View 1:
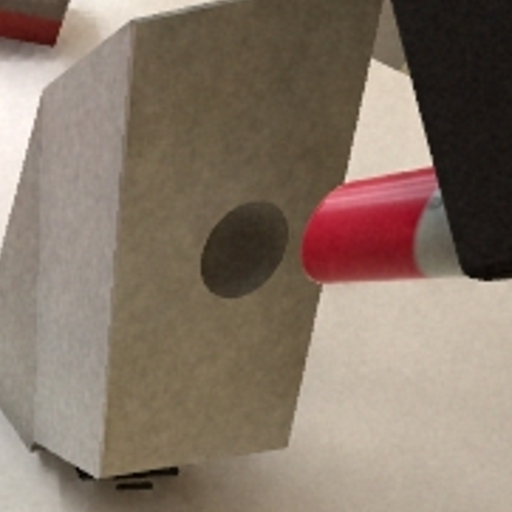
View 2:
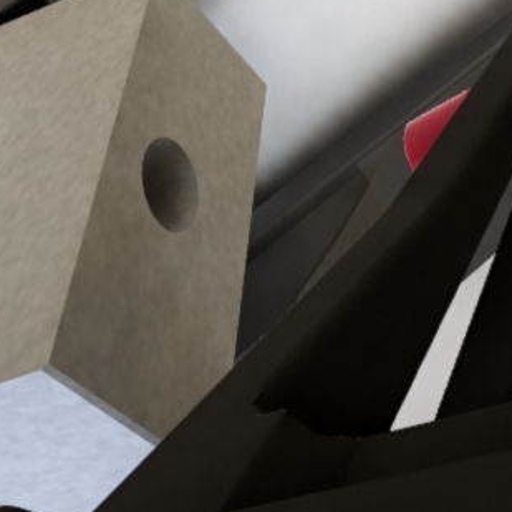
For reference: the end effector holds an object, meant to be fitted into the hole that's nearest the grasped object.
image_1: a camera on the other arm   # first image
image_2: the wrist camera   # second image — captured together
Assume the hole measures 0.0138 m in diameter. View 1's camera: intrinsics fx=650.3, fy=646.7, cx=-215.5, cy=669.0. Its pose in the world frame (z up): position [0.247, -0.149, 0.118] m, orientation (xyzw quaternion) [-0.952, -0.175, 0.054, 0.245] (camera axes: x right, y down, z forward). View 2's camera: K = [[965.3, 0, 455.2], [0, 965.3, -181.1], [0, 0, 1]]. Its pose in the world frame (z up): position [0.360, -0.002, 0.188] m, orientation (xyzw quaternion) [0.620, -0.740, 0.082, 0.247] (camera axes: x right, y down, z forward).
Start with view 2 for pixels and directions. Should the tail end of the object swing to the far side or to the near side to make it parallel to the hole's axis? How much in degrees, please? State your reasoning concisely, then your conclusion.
If it were straight, the object would be seen about 70° from end-on
It's seen about 62° from end-on
Its tail end leans 70 - 62 = 8° to the near side, so its leading end points to the far side
So: far side, 8°

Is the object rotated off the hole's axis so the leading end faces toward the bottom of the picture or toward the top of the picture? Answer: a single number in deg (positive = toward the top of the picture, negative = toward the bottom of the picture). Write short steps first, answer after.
Leading end at [417, 159]
10 mm back along its center line: [473, 129]
If it were straight, that would be at [480, 137]
The difference has a component of 10.0 px toward the top of the picture
At about 7.34 px/mm, that's 10.0 / 7.34 = 1.4 mm
Its tail end leans asin(1.4 / 10) = 8° that way, so its leading end points toward the bottom of the picture
So: -8

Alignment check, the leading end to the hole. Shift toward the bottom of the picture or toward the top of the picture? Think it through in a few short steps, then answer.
Leading end at [417, 159], hole at [171, 184]
Gap along the axis ≈ 34.9 mm
Pushed straight in, it lands at [211, 233]
Its miss has a component of 60.4 px toward the bottom of the picture
Scale that way ≈ 6.99 px/mm
Offset = 60.4 / 6.99 = 8.6 mm
So: up

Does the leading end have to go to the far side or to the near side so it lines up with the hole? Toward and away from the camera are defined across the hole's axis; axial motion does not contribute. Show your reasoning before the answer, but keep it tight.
View 2: leading end at [417, 159], hole at [171, 184]
View 1: leading end at [328, 235], hole at [243, 251]
Let g be the gap along the axis, d the offset away from view 2's camera, and s the offset downward in view 2
s ≈ 8.6 mm
In view 2 it looks 33.1 mm out along the axis: 0.84 g + 0.54 d - 0.02 s = 33.1
In view 1 it looks 8.4 mm out along the axis: 0.51 g - 0.59 d - 0.62 s = 8.4
Solving: g = 35.1 mm, d = 7.0 mm
So: near side
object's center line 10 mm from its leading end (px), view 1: [413, 225]
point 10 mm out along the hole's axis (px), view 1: [283, 247]
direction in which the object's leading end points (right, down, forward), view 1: [-0.20, -0.47, 0.86]
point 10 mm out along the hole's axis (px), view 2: [229, 162]
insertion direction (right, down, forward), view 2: [-0.90, 0.39, 0.18]
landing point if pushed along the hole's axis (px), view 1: [177, 251]

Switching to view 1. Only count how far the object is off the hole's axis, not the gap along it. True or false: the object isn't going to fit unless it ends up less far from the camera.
False

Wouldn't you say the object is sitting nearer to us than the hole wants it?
Yes
